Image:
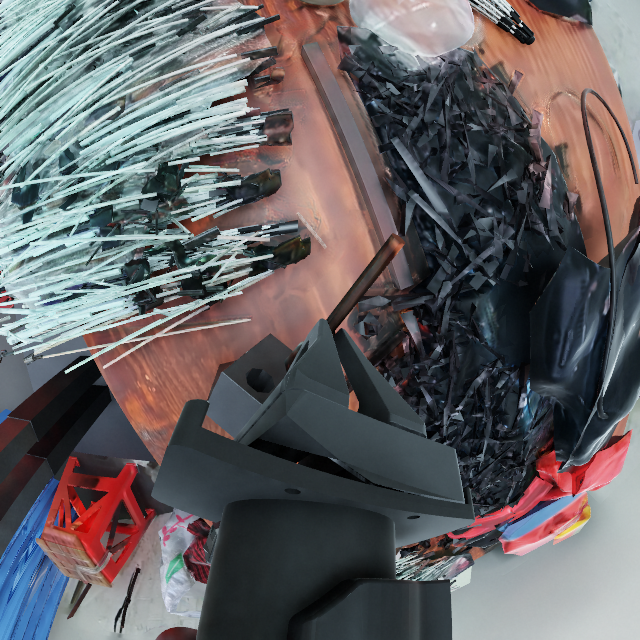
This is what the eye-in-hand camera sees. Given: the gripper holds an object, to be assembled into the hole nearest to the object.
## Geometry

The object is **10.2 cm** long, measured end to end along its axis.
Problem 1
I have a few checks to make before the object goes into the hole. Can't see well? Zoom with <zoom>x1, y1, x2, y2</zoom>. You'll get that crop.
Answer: <zoom>220, 280, 370, 430</zoom>
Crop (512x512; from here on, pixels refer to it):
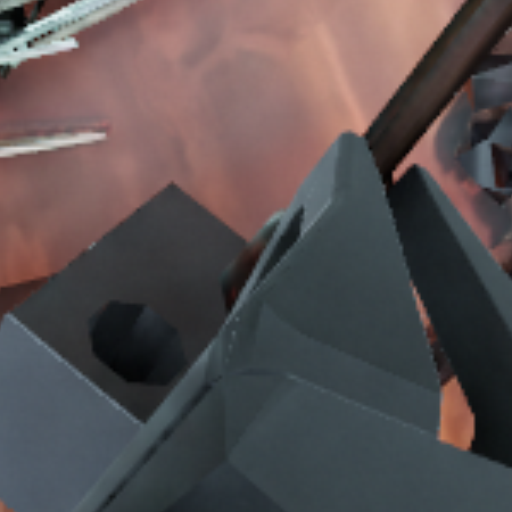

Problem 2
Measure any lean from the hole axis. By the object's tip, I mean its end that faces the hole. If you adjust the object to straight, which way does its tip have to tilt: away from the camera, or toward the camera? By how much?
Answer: Toward the camera, 6 degrees

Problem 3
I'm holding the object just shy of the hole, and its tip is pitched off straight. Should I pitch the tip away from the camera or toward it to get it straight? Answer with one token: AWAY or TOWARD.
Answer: TOWARD

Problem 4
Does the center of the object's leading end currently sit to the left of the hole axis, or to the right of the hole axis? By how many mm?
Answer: right, 14.5 mm

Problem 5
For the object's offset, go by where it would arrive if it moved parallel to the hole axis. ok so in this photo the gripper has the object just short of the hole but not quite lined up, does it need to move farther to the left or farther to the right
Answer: farther to the left
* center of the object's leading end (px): (254, 310)
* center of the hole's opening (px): (137, 342)
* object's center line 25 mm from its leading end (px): (320, 226)
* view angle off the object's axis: 44°
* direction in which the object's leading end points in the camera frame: [-0.49, 0.65, 0.58]
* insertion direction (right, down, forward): [-0.49, 0.71, 0.50]
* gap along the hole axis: 19.6 mm
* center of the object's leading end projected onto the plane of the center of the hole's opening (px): (208, 373)
